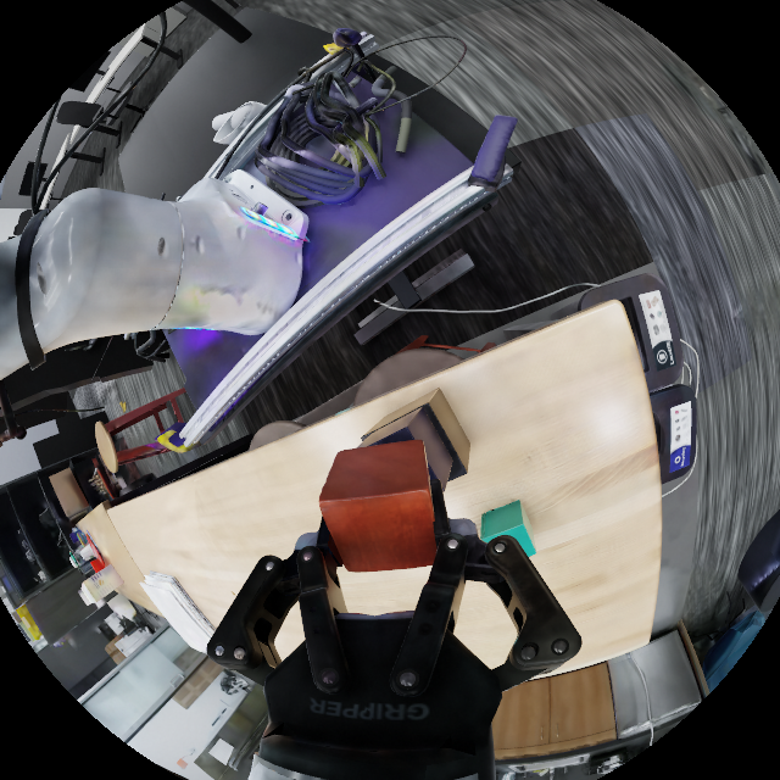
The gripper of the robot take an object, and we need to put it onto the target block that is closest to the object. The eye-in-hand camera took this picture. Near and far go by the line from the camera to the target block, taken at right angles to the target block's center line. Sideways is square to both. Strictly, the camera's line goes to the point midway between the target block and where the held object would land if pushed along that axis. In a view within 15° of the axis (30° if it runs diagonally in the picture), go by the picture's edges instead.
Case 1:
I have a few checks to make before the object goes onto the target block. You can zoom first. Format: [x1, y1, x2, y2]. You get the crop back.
[290, 390, 480, 580]
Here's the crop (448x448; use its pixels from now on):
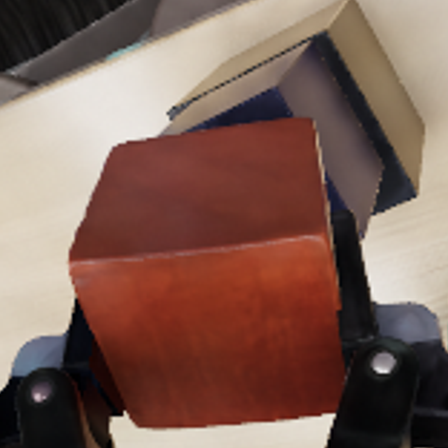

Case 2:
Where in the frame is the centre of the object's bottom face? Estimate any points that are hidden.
(230, 213)

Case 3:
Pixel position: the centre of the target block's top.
(245, 200)

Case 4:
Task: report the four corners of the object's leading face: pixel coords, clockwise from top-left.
(111, 141), (313, 110), (340, 275), (160, 297)

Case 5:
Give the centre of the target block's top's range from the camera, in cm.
19.9 cm

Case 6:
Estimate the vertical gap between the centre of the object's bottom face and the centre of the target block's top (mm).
14.6 mm

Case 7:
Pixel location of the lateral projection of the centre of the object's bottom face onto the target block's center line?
(230, 224)

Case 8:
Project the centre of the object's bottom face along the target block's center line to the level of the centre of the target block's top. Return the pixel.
(246, 189)

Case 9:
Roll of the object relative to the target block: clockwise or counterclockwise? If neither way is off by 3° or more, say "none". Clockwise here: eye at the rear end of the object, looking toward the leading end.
clockwise

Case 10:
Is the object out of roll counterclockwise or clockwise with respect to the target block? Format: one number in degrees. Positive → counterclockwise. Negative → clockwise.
-21

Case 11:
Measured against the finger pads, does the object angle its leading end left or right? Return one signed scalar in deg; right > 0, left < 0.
0

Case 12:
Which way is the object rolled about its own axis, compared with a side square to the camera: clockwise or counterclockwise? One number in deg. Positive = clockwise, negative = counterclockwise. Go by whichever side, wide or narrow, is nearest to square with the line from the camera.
-15

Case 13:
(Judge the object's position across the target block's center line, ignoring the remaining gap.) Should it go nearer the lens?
No

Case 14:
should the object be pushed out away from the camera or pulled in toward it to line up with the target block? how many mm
pushed out away from the camera, 3.1 mm

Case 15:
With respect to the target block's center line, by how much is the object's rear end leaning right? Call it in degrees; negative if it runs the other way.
15

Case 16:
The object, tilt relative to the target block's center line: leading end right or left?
left
